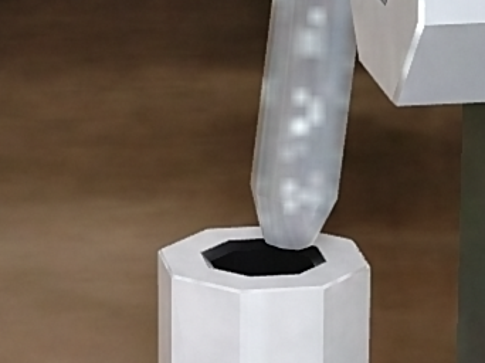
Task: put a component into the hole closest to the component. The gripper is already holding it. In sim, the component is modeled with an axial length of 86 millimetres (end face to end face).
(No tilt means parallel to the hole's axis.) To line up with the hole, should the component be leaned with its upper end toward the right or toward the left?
Its upper end should be leaned toward the left.
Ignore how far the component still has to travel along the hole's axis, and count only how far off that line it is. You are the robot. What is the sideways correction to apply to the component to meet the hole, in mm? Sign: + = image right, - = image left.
-3 mm
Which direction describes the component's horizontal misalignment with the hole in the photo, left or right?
Right
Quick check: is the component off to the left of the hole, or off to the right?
It's off to the right.
